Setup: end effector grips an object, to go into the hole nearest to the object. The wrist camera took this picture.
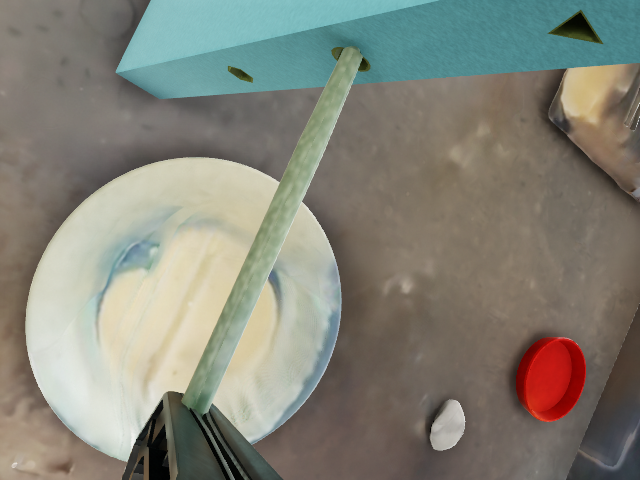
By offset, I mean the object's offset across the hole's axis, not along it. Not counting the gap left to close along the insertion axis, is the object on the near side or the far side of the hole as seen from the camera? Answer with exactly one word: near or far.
near

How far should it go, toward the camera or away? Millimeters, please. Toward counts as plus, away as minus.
-6.0 mm

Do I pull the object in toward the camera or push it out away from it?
Push it out away from the camera, 6.0 mm.
